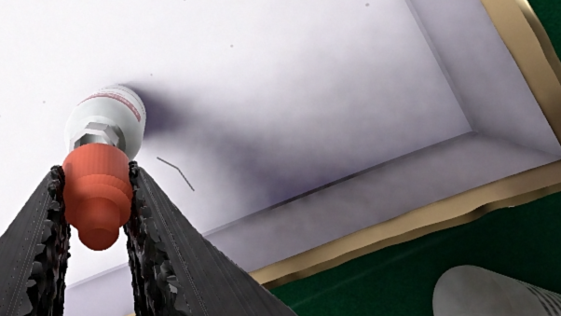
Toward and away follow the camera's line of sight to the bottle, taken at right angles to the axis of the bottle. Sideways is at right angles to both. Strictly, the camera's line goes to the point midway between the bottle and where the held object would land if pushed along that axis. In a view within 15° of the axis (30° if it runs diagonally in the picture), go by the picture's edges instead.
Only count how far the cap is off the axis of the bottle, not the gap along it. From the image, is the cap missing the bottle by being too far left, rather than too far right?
No
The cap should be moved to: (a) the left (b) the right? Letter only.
a
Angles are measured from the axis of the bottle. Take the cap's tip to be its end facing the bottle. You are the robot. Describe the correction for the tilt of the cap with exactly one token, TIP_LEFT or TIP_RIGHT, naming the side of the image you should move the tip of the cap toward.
TIP_RIGHT
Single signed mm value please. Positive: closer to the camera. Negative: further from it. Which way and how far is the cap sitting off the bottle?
-0.9
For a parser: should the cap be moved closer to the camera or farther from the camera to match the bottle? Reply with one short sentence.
It should be moved closer to the camera.
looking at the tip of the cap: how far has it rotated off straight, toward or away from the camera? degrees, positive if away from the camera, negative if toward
-14.0°
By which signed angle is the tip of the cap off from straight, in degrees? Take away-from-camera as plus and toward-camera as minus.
-14.0°
